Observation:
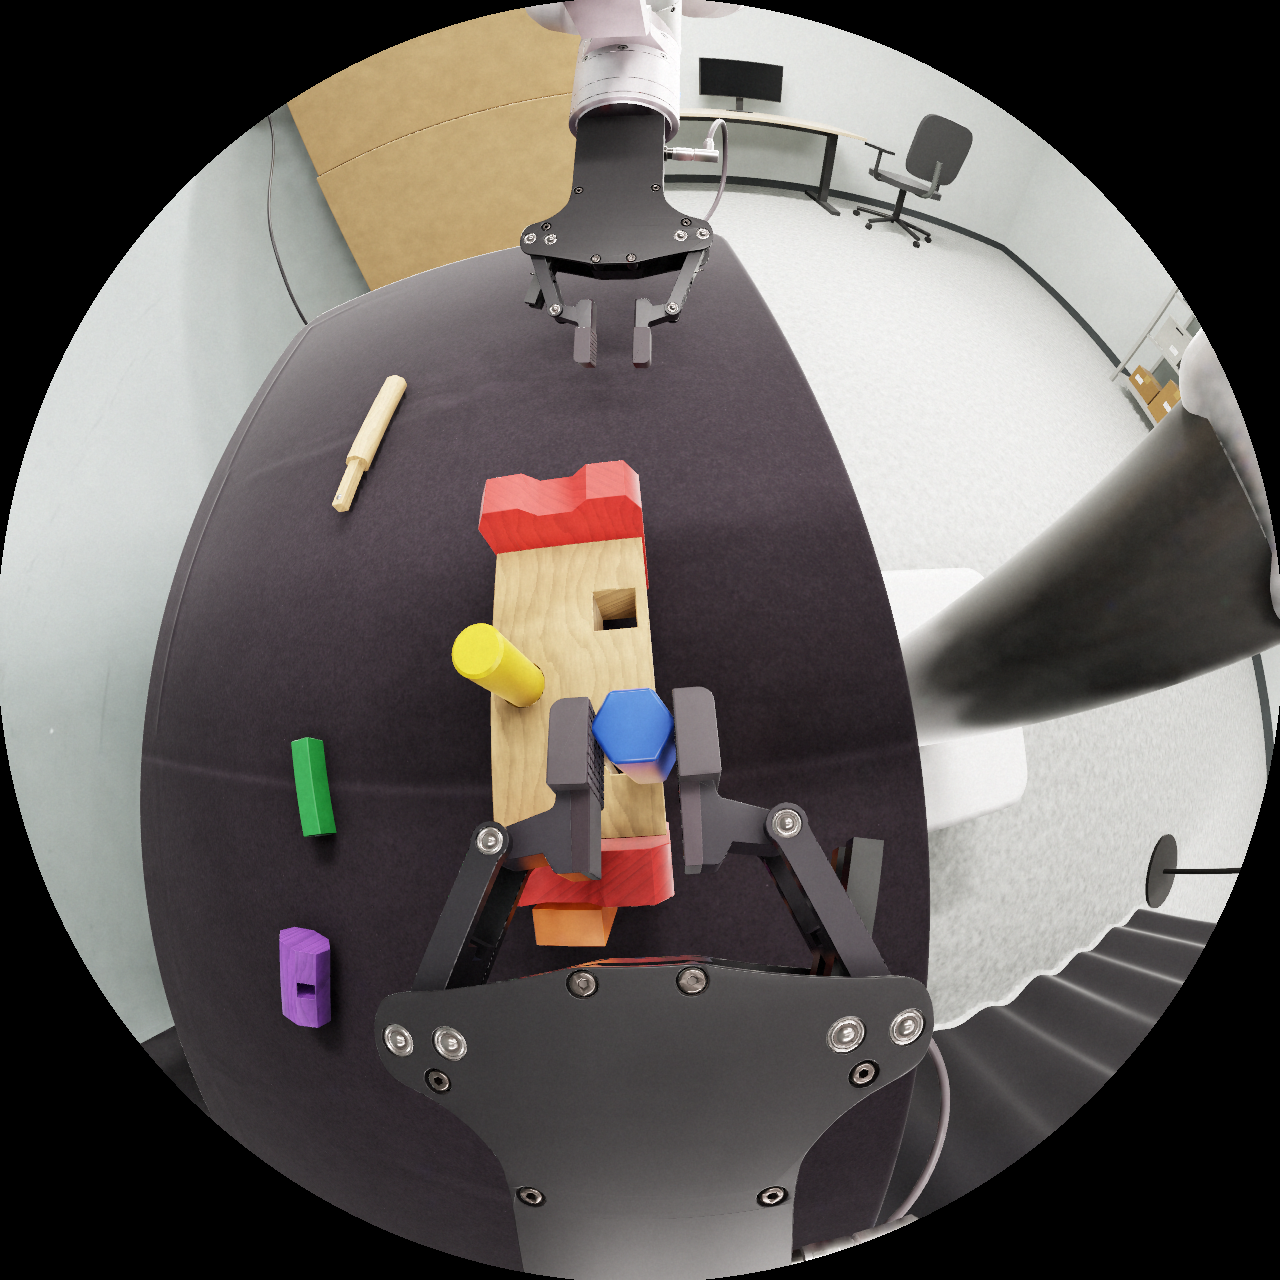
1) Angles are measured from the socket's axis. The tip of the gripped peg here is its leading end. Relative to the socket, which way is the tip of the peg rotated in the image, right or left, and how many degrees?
Right, 2 degrees
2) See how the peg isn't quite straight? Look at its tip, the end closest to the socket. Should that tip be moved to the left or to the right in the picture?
Left
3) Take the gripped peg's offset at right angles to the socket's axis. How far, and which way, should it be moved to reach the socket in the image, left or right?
8.6 mm left
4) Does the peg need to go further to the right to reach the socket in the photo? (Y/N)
N
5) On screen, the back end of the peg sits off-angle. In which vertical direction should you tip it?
Down
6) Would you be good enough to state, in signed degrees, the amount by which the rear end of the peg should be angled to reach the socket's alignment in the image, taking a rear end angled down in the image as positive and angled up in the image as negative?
+4°
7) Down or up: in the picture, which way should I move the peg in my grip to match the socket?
up
